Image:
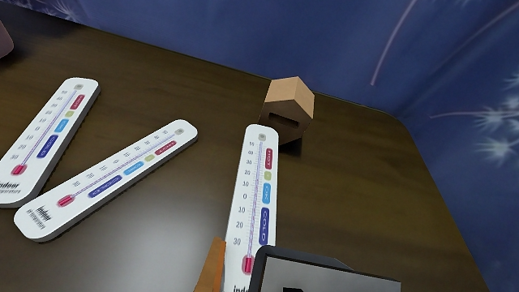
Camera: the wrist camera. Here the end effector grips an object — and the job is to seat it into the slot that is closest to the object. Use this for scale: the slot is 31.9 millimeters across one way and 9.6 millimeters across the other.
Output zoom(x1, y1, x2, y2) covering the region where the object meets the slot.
zoom(170, 80, 360, 270)
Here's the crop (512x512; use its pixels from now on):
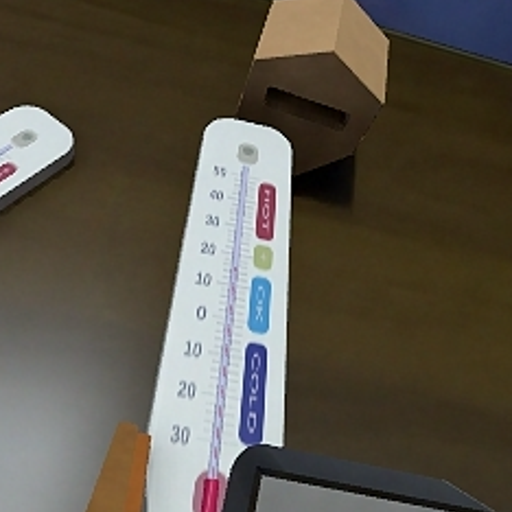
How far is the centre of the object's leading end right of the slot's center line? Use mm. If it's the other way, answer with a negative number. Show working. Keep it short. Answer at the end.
Leading end at (248, 130), slot at (306, 109)
Gap along the axis ≈ 15.1 mm
Pushed straight in, it lands at (256, 103)
Its miss has a component of 49.6 px left
Scale that way ≈ 2.7 px/mm
Offset = 49.6 / 2.7 = 18.4 mm
=> -18.4
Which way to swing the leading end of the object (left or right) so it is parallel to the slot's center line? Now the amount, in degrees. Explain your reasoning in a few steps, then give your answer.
Leading end at (248, 130)
50 mm back along its center line: (235, 244)
If it were straight, that would be at (213, 243)
The difference has a component of 21.8 px right
At about 3.38 px/mm, that's 21.8 / 3.38 = 6.4 mm
Its rear end leans asin(6.4 / 50) = 7° that way, so its leading end points left
=> right, 7 deg
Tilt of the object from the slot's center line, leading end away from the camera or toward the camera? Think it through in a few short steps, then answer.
Leading end at (248, 130)
50 mm back along its center line: (235, 244)
If it were straight, that would be at (213, 243)
The difference has a component of 2.8 px toward the camera
At about 1.92 px/mm, that's 2.8 / 1.92 = 1.5 mm
Its rear end leans asin(1.5 / 50) = 2° that way, so its leading end points away from the camera
=> away
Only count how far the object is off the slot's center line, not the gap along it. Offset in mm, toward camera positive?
-3.1 mm
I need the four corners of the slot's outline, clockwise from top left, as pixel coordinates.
(268, 85), (351, 114), (341, 132), (261, 104)
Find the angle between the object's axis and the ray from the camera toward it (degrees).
42 deg
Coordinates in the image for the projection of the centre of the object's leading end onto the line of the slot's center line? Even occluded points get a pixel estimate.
(300, 137)
